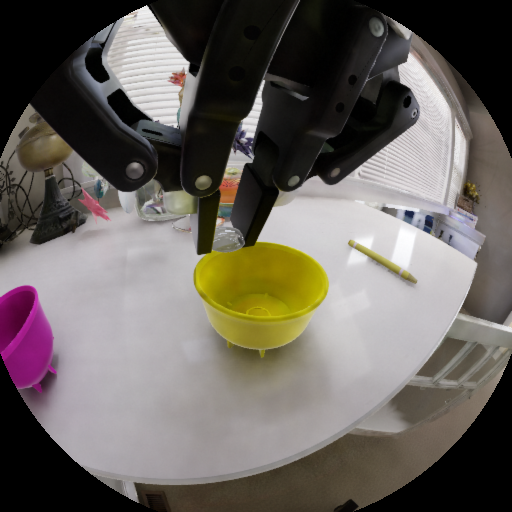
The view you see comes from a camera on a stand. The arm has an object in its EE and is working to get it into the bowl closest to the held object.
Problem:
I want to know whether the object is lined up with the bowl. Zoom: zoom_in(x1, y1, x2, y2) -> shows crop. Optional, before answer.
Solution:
zoom_in(100, 140, 400, 440)
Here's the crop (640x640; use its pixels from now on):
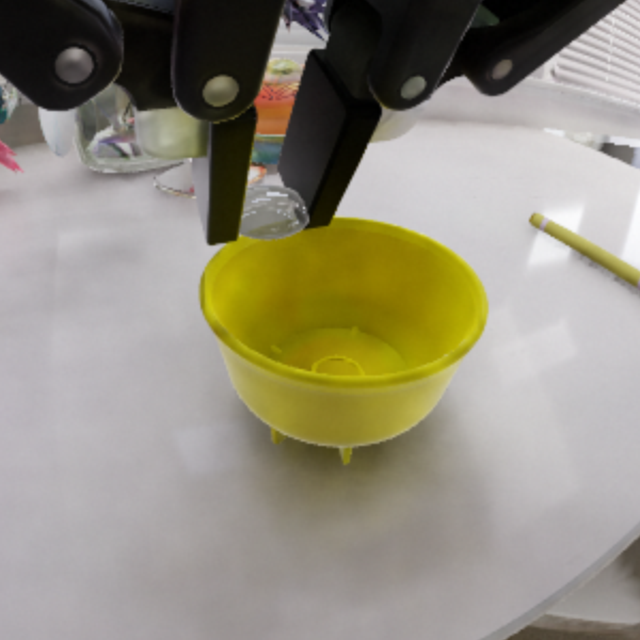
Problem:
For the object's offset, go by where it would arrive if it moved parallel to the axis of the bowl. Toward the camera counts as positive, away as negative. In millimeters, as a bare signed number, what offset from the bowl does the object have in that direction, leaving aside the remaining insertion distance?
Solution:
-15
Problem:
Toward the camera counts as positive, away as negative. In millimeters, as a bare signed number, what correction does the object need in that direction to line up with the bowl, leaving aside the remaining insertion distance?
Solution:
15
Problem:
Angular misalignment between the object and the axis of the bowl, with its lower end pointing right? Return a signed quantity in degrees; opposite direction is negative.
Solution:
-2
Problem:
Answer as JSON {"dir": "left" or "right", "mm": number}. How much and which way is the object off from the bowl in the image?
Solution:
{"dir": "left", "mm": 17}
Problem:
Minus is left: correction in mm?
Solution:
17 mm
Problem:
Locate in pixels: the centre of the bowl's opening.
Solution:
[345, 274]
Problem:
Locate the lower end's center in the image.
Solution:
[267, 223]
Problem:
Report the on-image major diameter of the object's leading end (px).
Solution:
80 px
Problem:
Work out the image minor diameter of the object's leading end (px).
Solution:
38 px
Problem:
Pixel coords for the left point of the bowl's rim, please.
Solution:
[210, 270]
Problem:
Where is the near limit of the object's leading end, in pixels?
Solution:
[262, 244]
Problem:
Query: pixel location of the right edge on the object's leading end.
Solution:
[307, 225]
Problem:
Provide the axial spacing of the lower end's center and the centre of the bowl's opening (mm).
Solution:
4 mm
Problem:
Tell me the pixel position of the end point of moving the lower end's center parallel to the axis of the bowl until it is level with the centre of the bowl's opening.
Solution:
[267, 239]
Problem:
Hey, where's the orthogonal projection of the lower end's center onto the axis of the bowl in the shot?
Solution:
[347, 257]
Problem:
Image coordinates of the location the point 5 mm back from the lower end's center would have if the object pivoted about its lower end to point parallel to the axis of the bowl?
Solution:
[266, 203]
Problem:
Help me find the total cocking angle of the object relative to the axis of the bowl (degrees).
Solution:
4°
